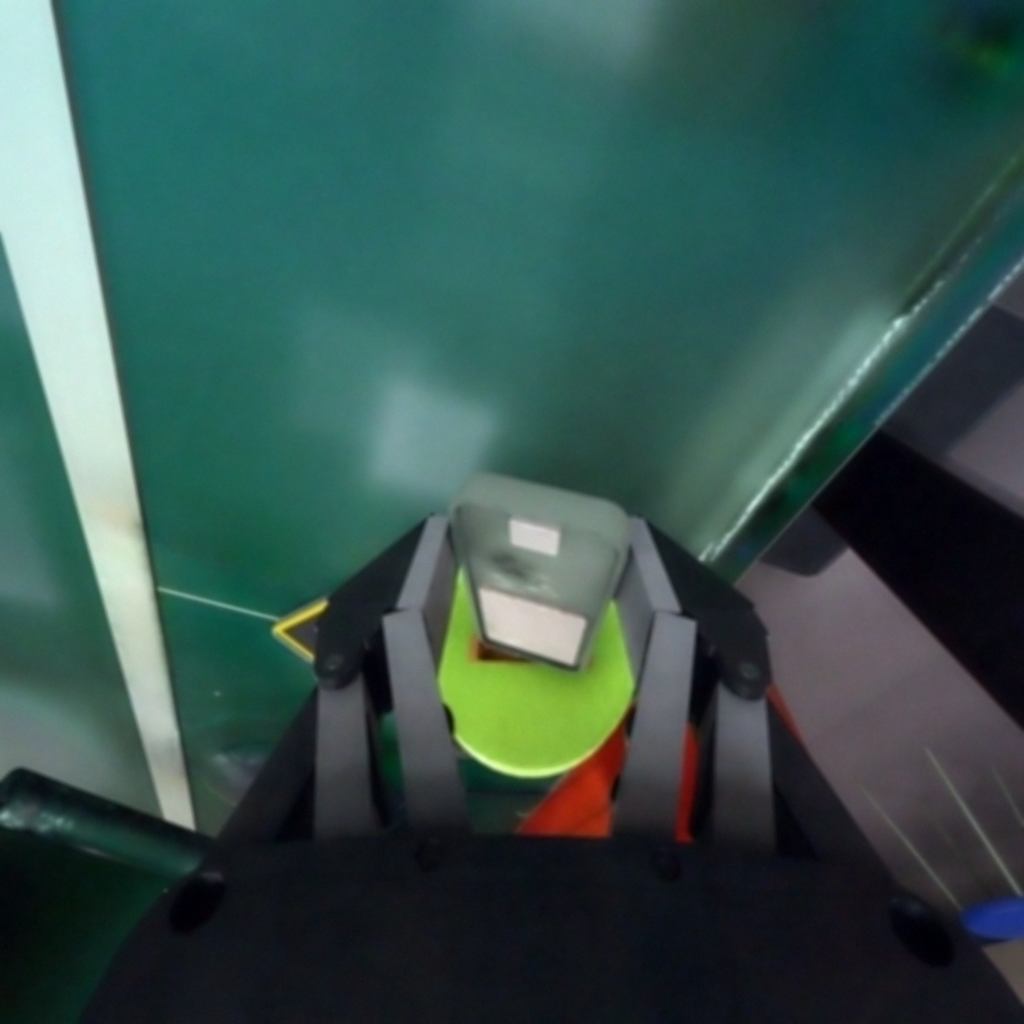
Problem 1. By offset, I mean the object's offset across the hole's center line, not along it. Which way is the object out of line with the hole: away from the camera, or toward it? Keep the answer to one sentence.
It is out of line toward the camera.
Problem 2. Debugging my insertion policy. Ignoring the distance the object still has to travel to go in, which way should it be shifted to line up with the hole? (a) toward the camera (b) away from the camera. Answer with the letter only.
b
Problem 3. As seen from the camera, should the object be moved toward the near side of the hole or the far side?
far
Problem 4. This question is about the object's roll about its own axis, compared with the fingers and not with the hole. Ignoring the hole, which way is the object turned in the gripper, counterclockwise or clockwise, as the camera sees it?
It's turned clockwise in the gripper.
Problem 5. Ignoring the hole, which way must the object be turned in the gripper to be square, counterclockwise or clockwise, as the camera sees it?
It must be turned counterclockwise in the gripper.
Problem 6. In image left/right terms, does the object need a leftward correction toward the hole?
Yes
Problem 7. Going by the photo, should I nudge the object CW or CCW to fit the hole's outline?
Nudge it 15.8° CCW.
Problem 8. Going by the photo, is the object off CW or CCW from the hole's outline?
It's off 15.8° CW.
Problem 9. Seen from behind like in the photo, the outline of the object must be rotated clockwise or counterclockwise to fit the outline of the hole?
counterclockwise
